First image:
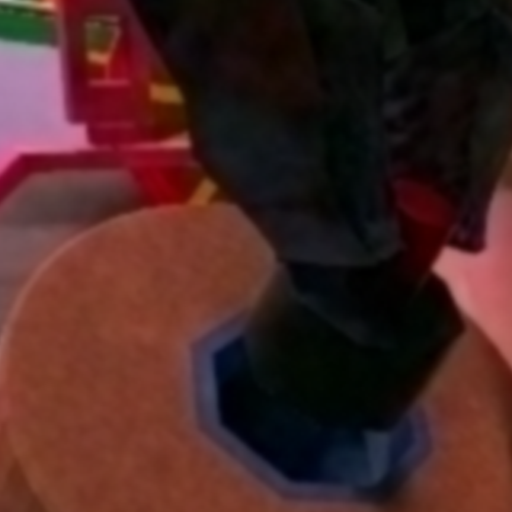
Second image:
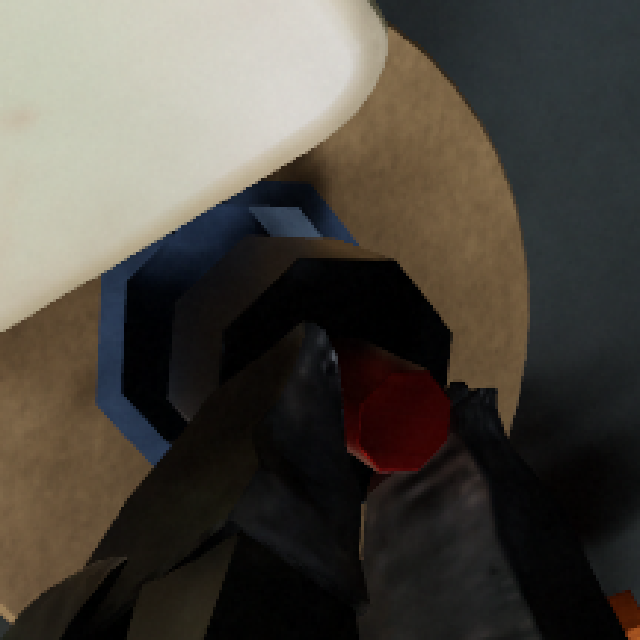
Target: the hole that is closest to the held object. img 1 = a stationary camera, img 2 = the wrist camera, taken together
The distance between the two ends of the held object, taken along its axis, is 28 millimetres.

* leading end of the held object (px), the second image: (279, 350)
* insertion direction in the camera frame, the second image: [-0.45, -0.11, 0.89]
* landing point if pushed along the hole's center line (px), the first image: (313, 398)
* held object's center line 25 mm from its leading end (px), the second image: (388, 412)
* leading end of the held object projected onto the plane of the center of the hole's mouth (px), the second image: (247, 341)
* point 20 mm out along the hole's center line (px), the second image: (338, 363)
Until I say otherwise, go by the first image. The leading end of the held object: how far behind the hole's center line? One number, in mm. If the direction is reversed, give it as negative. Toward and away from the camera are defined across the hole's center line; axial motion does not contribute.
0
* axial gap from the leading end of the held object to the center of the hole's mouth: 7 mm
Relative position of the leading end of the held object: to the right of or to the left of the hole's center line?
left
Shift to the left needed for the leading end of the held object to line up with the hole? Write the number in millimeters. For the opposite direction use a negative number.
-1
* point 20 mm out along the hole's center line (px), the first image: (378, 307)
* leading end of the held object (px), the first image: (334, 366)
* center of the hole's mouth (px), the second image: (244, 336)
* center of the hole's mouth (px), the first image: (317, 399)
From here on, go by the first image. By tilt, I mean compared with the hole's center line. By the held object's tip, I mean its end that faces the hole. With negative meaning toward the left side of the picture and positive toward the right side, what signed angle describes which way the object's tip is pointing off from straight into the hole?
+3.3°
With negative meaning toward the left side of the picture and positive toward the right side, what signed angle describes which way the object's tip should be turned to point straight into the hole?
-3.3°
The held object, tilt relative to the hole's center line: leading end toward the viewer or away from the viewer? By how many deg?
toward, 6.3°
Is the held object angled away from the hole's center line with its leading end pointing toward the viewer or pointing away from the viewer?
toward
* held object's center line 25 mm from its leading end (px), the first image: (412, 224)
